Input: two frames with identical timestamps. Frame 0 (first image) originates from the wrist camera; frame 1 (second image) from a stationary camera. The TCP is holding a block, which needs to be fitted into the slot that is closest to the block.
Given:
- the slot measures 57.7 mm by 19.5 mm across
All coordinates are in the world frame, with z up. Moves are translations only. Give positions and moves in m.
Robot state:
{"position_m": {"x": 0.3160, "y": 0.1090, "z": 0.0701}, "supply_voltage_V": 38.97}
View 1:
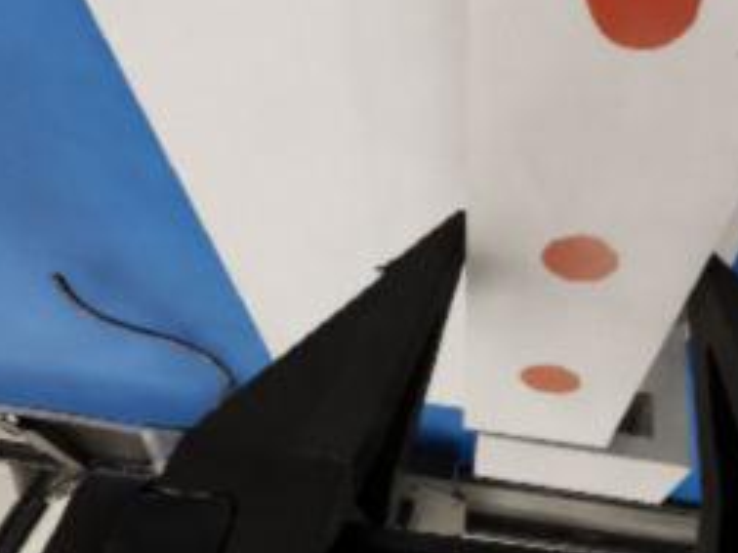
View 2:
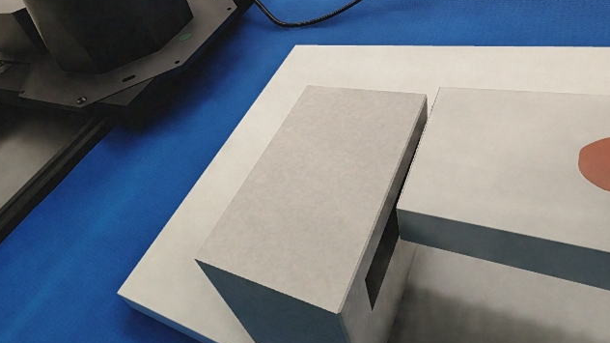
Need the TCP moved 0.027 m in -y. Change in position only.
{"x": 0.0000, "y": -0.0270, "z": 0.0000}
